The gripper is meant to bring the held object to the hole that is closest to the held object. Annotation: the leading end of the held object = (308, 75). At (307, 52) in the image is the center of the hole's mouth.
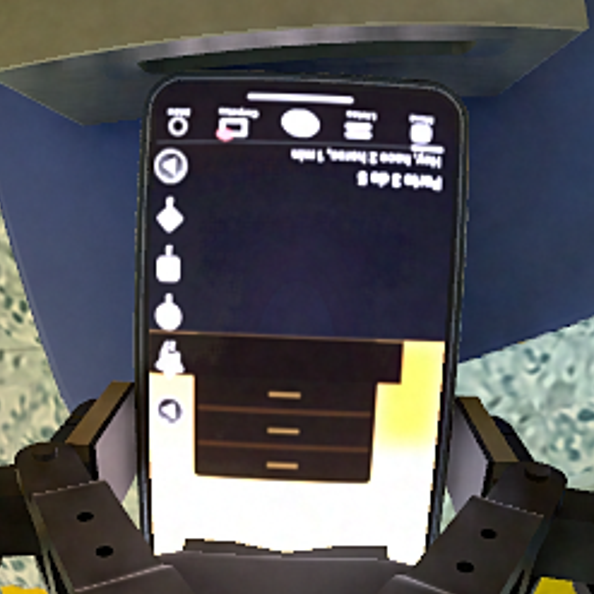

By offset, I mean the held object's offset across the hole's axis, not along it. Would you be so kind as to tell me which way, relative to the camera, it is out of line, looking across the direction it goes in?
Away from the camera

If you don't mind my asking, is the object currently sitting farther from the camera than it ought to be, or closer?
farther

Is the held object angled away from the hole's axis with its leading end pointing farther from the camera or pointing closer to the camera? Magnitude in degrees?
0.0°

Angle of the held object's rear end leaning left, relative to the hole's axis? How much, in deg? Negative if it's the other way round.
6.5

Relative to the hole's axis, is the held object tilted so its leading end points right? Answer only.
yes

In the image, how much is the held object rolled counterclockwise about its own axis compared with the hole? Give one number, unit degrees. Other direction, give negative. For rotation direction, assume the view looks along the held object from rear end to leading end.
0.4

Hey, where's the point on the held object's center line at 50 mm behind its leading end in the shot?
(298, 286)

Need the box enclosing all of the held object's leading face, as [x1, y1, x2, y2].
[169, 67, 448, 88]

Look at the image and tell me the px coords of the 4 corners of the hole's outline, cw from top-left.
(134, 62), (479, 40), (466, 55), (147, 75)

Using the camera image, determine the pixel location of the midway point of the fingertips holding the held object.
(293, 421)

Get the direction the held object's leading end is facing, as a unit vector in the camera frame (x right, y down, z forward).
[0.04, -0.99, -0.12]

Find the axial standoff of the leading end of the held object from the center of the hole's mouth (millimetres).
4.1 mm

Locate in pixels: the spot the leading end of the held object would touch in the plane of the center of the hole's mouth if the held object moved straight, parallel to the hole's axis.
(306, 59)

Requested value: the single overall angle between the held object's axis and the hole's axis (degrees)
6.5°
